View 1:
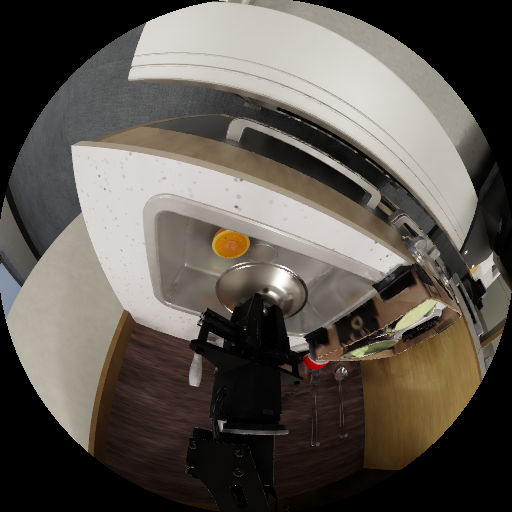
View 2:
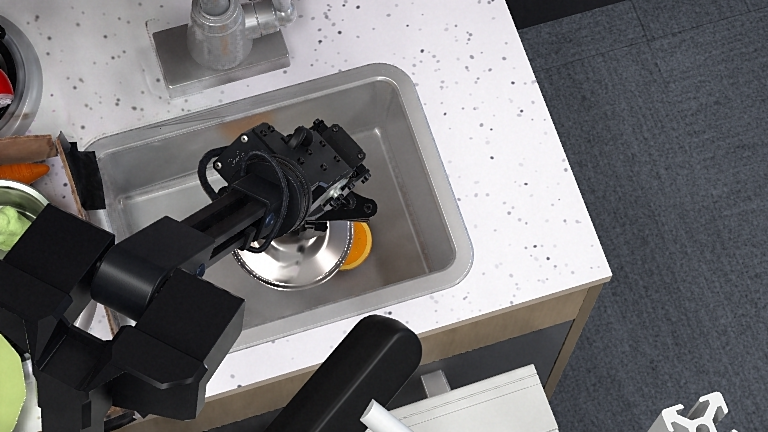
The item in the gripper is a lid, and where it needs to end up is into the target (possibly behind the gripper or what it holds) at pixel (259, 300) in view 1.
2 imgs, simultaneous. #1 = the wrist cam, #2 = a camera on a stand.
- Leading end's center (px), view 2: (289, 229)
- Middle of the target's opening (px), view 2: (273, 210)
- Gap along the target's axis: 7.0 mm
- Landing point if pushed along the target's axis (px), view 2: (289, 232)

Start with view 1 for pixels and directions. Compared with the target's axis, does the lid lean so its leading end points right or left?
Right

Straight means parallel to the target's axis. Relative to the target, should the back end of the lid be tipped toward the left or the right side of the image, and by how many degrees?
Toward the right side, 3 degrees
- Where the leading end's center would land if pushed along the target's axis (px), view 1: (261, 289)
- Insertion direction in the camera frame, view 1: [0.07, -0.71, 0.70]
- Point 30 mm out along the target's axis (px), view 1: (258, 326)
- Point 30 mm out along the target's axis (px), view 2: (272, 194)

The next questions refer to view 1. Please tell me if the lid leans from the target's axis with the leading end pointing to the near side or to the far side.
Far side

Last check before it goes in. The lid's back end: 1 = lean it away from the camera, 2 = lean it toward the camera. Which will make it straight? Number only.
1
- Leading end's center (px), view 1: (261, 295)
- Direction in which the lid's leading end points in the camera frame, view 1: [0.11, -0.60, 0.79]
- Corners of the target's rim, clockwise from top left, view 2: (89, 156), (392, 72), (461, 265), (146, 358)

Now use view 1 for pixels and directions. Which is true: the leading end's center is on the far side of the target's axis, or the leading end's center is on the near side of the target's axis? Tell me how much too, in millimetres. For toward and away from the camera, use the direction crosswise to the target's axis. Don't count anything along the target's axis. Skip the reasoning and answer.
Near side, 19.9 mm

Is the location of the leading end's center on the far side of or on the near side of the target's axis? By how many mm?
Near side, 19.9 mm

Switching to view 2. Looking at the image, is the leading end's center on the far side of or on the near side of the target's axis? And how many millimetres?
Near side, 17.3 mm

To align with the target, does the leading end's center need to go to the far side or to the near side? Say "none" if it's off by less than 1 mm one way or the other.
Far side

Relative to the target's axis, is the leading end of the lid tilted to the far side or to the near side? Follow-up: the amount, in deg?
Far side, 5°

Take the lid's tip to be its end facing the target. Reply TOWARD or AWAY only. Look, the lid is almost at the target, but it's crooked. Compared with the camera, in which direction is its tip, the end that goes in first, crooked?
AWAY
